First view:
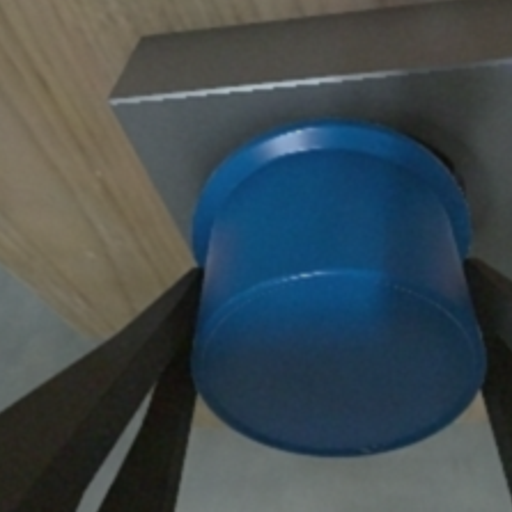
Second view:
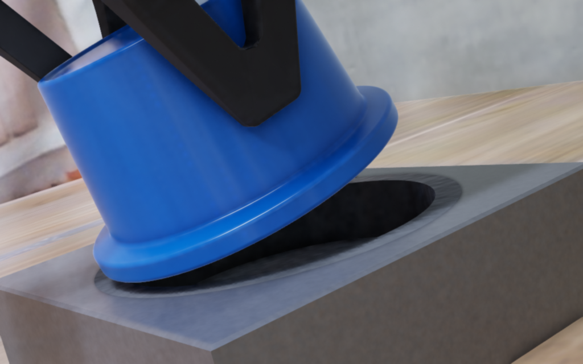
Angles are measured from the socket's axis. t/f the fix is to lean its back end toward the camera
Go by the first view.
false
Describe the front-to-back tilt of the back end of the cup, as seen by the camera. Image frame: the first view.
Leaning toward the camera
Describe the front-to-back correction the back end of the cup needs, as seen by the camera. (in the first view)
Leaning away from the camera
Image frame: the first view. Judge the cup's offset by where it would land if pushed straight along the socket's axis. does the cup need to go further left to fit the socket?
no
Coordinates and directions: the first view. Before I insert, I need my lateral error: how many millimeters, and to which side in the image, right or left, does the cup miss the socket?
4.0 mm, left
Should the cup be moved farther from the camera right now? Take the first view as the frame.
Yes
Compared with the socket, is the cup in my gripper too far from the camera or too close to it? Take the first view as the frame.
It's too close to the camera.
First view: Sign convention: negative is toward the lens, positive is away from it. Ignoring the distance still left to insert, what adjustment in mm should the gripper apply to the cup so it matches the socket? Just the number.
7.3
